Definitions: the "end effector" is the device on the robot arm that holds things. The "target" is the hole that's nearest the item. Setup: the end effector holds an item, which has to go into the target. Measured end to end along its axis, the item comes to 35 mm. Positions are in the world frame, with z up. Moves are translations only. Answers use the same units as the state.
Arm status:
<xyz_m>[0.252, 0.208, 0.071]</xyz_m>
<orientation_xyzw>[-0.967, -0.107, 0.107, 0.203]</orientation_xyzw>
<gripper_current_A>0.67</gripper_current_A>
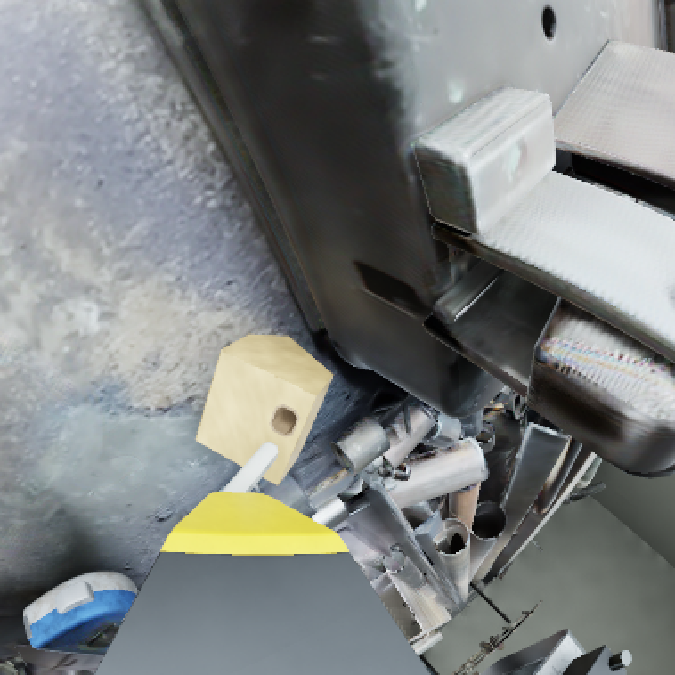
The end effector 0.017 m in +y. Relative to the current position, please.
[0.000, 0.017, 0.000]
